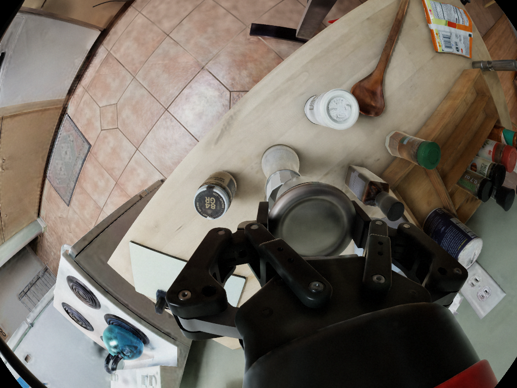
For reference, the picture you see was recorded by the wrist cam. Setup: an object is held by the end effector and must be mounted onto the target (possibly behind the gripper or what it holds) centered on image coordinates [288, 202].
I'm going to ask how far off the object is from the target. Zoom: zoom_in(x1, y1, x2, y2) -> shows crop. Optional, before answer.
zoom_in(240, 130, 360, 250)
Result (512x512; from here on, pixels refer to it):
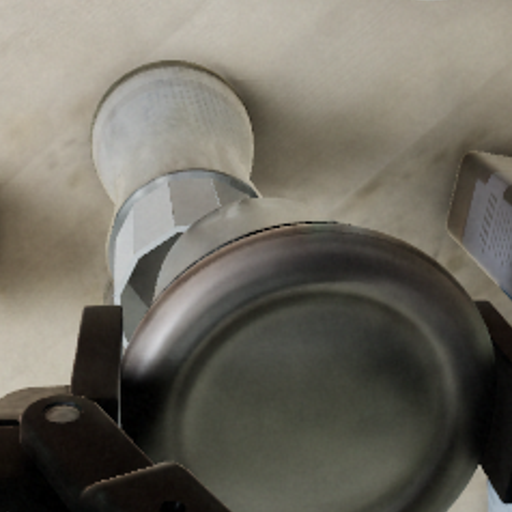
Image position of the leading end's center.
(262, 302)
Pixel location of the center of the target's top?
(206, 309)
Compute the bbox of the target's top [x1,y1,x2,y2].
[113, 222, 295, 390]
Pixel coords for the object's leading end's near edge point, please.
(235, 199)
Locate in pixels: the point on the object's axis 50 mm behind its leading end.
(303, 398)
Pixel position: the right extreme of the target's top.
(295, 285)
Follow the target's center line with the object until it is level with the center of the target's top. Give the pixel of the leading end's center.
(258, 289)
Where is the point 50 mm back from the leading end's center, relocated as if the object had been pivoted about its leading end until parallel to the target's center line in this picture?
(301, 419)
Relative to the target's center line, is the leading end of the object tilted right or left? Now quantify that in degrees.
left, 1.3°
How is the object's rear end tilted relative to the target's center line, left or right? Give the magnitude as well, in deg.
right, 1.3°
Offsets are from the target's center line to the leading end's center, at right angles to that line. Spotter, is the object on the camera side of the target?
Yes
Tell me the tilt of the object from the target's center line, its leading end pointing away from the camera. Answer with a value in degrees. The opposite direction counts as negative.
4.5
